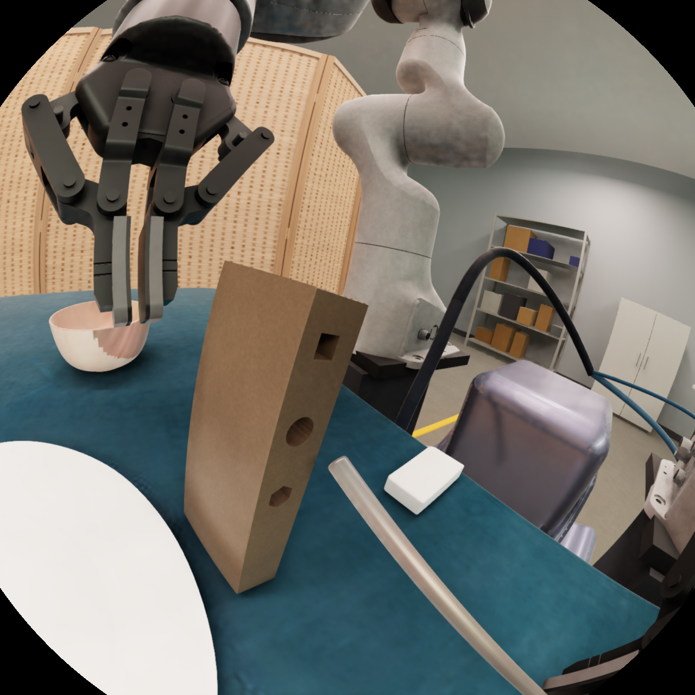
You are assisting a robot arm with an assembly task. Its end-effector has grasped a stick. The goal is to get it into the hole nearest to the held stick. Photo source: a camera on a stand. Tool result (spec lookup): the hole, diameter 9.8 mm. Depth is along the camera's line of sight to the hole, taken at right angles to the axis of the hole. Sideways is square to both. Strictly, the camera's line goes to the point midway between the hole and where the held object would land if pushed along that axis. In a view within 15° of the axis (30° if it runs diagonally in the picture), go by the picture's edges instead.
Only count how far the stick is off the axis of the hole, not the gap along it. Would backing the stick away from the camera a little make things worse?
Yes

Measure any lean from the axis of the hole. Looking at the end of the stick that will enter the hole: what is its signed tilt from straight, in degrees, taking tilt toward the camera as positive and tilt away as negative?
19.3°

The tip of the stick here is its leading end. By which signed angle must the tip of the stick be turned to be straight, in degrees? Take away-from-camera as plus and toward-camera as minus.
+19.3°

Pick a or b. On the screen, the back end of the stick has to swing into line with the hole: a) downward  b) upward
b

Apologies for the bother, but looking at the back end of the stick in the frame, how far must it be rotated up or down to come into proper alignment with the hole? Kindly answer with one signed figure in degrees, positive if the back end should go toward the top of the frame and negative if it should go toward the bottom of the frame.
+17.5°

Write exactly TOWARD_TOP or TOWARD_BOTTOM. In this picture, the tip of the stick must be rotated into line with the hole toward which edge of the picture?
TOWARD_BOTTOM
